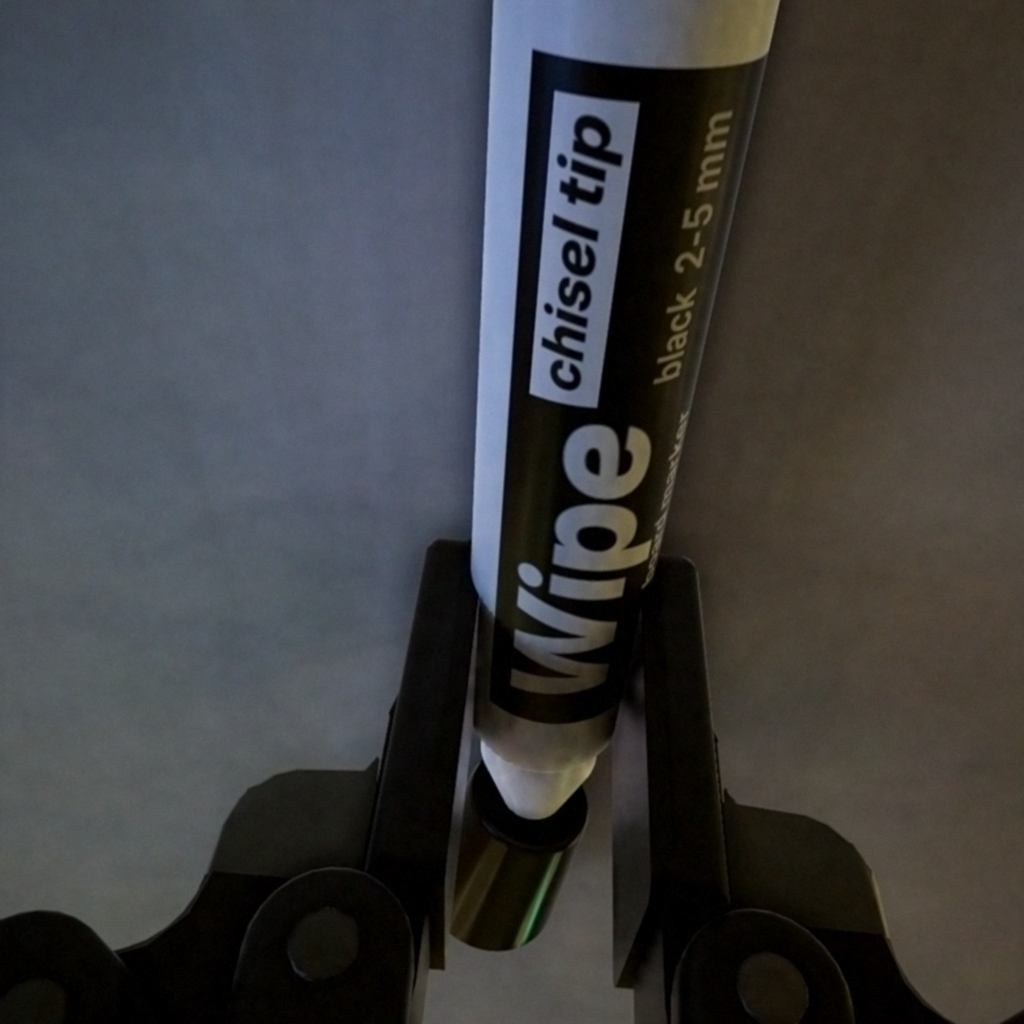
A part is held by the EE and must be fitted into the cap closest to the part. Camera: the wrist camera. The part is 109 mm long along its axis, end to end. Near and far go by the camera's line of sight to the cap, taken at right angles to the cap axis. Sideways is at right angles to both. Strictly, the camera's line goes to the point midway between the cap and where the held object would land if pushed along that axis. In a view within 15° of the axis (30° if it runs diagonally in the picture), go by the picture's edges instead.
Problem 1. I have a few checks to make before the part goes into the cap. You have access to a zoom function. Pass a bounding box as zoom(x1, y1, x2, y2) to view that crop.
zoom(320, 540, 770, 990)
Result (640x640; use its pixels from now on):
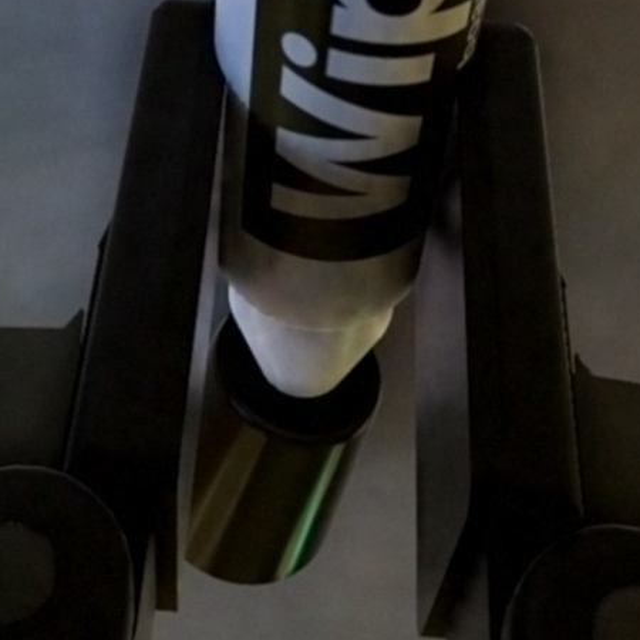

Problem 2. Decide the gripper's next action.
Tilt the part's back end 10° right and 7° away from the camera, pivoting on its leading end. Shift the part 0.7 mm away from the camera. Then guide it straight in.

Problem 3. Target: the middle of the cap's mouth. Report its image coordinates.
(299, 363)

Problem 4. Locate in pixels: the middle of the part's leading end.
(302, 358)

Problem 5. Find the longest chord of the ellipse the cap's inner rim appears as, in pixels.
158 px

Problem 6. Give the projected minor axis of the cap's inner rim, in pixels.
125 px

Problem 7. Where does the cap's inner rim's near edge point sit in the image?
(271, 423)

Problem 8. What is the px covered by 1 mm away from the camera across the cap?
8.6

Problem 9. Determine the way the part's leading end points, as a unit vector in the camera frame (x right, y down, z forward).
[-0.06, 0.77, 0.63]

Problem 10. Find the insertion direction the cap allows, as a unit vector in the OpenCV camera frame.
[-0.26, 0.78, 0.57]

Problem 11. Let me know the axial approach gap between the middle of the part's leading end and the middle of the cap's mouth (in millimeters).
1.8 mm

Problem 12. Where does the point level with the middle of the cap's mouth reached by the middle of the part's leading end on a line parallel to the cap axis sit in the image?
(297, 369)

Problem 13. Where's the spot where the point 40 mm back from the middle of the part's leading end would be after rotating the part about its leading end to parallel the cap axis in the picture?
(451, 36)
